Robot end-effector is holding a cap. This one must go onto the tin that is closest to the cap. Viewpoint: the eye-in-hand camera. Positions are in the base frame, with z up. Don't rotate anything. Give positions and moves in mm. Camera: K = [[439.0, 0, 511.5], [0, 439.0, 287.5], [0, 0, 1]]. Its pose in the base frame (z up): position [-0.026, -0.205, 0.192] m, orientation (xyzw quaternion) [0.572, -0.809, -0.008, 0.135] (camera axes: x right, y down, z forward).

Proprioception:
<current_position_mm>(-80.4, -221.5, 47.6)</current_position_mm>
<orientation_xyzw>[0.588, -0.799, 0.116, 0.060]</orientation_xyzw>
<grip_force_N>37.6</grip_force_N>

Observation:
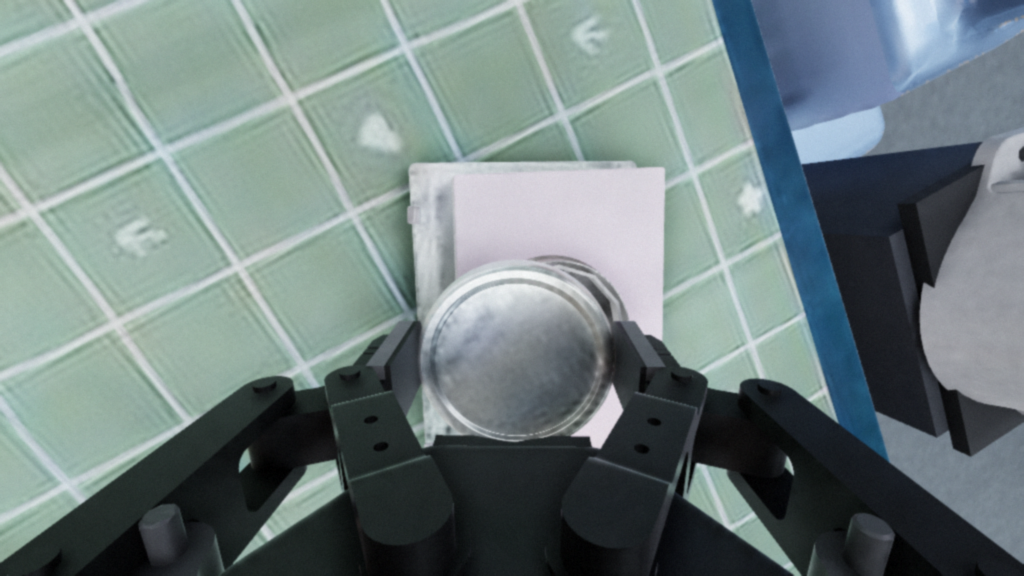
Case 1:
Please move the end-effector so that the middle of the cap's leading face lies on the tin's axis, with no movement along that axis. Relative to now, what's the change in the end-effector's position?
(-7.3, -17.9, 0.0)
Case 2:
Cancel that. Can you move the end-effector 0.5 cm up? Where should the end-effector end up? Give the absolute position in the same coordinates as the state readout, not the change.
(-80.4, -221.5, 52.6)
